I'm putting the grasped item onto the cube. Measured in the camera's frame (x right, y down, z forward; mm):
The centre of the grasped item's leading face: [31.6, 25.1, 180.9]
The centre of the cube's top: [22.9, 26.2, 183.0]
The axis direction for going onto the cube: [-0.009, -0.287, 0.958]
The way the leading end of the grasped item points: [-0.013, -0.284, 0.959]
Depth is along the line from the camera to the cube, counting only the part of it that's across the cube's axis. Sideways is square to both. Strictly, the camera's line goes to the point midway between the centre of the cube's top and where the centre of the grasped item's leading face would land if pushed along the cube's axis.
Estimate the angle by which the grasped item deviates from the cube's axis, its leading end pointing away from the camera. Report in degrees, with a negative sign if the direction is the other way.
0
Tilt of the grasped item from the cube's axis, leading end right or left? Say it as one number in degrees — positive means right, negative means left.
0
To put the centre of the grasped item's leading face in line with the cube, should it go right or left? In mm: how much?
left, 9 mm
